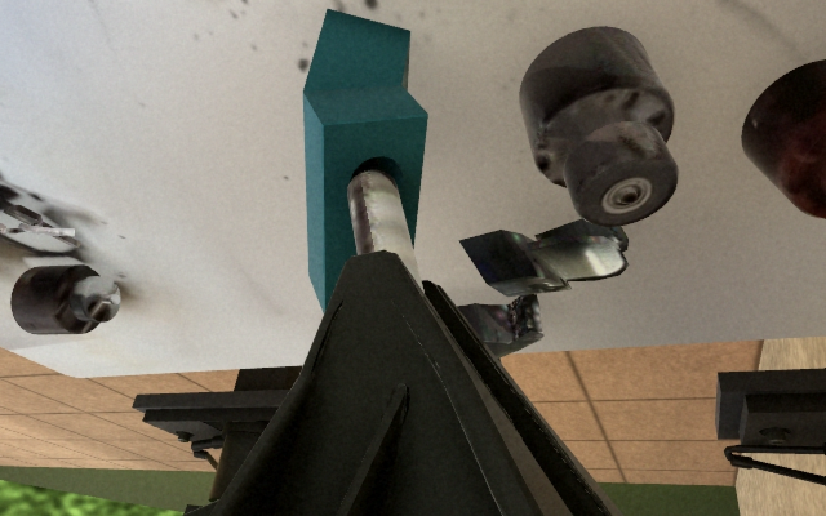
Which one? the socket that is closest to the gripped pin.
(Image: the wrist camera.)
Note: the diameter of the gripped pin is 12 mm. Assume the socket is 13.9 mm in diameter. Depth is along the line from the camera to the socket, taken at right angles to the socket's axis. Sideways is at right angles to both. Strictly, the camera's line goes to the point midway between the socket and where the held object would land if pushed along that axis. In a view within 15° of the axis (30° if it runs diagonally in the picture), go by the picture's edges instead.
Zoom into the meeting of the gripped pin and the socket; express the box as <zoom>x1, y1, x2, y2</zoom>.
<zoom>300, 130, 440, 270</zoom>
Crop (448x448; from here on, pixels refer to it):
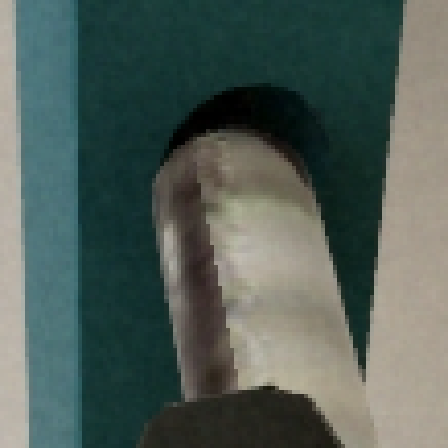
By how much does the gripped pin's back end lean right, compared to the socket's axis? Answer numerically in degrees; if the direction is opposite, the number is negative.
-13
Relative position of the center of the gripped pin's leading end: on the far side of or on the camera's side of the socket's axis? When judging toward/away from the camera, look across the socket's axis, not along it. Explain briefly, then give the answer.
Leading end at (228, 179), socket at (246, 165)
Gap along the axis ≈ 2.6 mm
Pushed straight in, it lands at (217, 161)
Its miss has a component of 18.7 px towards the camera
Scale that way ≈ 10.63 px/mm
Offset = 18.7 / 10.63 = 1.8 mm
=> camera's side
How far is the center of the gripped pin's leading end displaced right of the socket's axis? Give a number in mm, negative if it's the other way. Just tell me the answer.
-1.7
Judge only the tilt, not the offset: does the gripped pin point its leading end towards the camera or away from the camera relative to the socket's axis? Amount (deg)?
4° towards
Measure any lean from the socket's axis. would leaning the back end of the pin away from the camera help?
no
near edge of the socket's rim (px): (205, 100)
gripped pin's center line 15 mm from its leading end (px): (258, 320)
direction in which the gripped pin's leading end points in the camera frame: [-0.19, -0.74, 0.64]
